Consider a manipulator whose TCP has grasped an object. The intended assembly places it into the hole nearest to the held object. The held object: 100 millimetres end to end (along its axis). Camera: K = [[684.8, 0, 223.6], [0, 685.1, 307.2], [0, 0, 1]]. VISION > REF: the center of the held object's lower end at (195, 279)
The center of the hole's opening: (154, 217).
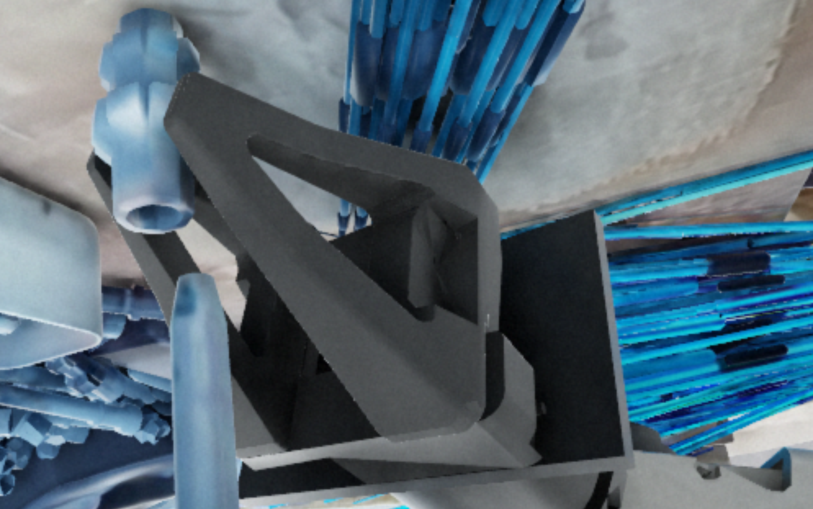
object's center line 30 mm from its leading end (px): (204, 442)
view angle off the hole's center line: 64°
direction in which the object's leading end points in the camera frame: [-0.06, -0.94, 0.32]
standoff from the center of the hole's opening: 11.7 mm
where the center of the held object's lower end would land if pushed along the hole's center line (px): (192, 221)
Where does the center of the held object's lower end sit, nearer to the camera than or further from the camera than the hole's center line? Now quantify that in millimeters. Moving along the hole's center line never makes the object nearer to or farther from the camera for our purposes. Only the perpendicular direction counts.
further, 2.6 mm
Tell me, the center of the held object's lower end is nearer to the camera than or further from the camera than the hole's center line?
further
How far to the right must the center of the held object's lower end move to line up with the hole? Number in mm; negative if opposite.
-7.1
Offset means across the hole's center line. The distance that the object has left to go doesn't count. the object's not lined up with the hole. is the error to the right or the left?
to the right
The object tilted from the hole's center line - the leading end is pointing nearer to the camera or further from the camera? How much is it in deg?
further, 1°
